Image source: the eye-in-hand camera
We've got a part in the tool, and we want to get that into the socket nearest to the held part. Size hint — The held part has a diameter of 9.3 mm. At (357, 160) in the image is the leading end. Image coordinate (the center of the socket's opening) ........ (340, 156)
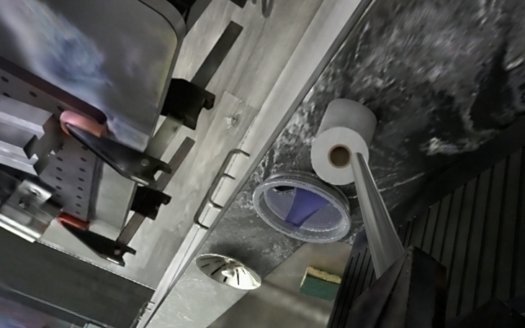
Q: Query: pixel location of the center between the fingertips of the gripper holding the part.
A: (436, 313)
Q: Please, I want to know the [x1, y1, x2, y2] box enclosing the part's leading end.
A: [349, 152, 365, 167]
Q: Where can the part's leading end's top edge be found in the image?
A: (357, 152)
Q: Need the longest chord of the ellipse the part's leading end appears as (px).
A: 15
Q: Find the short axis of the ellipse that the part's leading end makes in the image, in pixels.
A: 15
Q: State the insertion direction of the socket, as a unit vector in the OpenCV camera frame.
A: [-0.07, -0.28, 0.96]
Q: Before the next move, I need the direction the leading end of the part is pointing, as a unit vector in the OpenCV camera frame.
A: [-0.06, -0.31, 0.95]
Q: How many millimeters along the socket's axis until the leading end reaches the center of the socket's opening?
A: Can't tell exactly from nearly end-on: about 0 to 23 mm. A side view would help.
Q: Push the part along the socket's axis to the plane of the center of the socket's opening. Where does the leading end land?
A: (356, 158)
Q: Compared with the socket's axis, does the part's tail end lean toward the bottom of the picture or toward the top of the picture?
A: down
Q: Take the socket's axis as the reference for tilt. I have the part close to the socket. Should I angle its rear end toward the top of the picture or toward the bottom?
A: Top
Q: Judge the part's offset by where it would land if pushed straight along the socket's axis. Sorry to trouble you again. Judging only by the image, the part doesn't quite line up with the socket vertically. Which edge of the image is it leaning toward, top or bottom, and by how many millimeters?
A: Bottom, 1.1 mm
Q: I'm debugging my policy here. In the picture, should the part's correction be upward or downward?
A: Upward
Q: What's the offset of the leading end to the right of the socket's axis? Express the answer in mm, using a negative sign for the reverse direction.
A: 10.3
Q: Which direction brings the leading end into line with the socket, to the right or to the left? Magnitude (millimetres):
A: 10.3 mm left
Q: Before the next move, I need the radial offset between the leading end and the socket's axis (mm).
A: 10.4
